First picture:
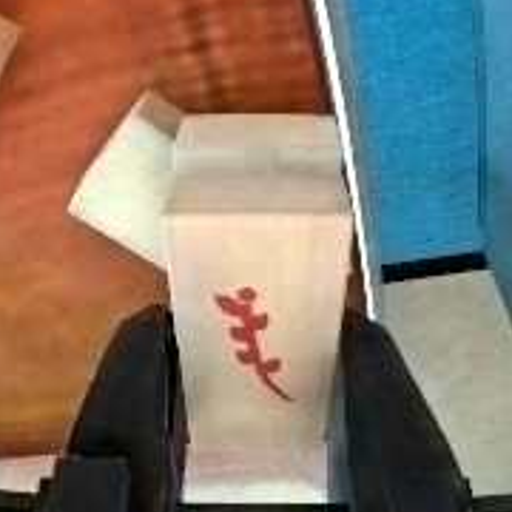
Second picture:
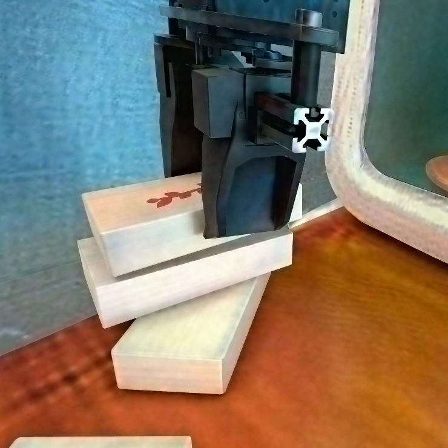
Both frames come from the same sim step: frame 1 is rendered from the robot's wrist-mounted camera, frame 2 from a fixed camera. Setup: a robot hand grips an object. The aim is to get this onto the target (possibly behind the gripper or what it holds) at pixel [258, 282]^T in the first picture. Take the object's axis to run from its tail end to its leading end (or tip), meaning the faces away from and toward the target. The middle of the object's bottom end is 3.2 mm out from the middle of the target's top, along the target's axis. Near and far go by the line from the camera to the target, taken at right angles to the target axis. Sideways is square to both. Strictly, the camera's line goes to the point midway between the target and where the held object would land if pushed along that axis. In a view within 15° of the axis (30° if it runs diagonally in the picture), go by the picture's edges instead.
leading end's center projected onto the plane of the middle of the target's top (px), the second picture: (206, 233)
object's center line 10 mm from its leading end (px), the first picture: (257, 341)
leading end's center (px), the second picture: (206, 225)
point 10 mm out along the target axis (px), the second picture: (193, 210)
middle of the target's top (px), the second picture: (194, 235)
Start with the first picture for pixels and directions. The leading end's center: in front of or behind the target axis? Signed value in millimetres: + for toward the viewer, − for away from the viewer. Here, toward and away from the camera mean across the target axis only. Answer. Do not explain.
-3.9
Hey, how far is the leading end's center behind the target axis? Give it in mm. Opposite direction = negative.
+3.9
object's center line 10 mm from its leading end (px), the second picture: (202, 199)
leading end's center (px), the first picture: (257, 307)
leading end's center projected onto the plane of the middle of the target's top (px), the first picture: (258, 297)
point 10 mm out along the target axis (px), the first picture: (257, 317)
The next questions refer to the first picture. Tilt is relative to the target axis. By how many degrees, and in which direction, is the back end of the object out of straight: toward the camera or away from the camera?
4°, toward the camera
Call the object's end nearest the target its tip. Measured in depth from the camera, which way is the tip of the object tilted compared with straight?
Away from the camera
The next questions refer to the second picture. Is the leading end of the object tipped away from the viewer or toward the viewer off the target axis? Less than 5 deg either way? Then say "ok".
ok
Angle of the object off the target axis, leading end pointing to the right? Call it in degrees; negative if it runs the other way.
+4
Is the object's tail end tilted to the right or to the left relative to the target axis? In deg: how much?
left, 4 deg
